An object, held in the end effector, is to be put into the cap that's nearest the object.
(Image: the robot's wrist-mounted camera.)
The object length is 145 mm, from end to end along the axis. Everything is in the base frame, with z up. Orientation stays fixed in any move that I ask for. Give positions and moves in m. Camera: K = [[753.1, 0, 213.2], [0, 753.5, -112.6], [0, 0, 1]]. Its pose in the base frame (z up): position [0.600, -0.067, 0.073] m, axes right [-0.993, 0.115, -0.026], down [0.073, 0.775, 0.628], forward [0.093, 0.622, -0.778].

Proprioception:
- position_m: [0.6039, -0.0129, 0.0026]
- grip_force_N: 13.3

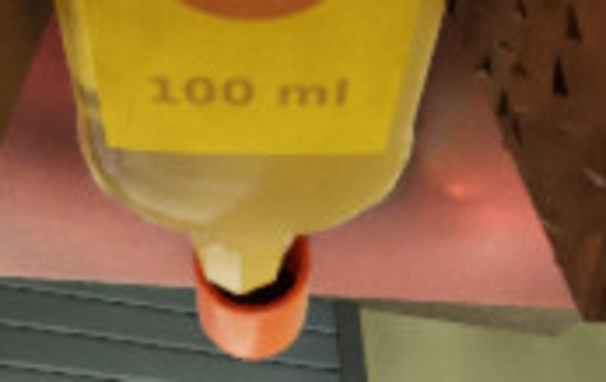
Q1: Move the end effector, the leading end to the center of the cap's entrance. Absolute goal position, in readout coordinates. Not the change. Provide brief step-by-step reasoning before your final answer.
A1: Now at [0.6039, -0.0129, 0.0026]
Move by [-0.0018, 0.0029, 0.0001]
x: 0.6039 - 0.0018 = 0.6021
y: -0.0129 + 0.0029 = -0.0100
z: 0.0026 + 0.0001 = 0.0027
=> [0.6021, -0.0100, 0.0027]
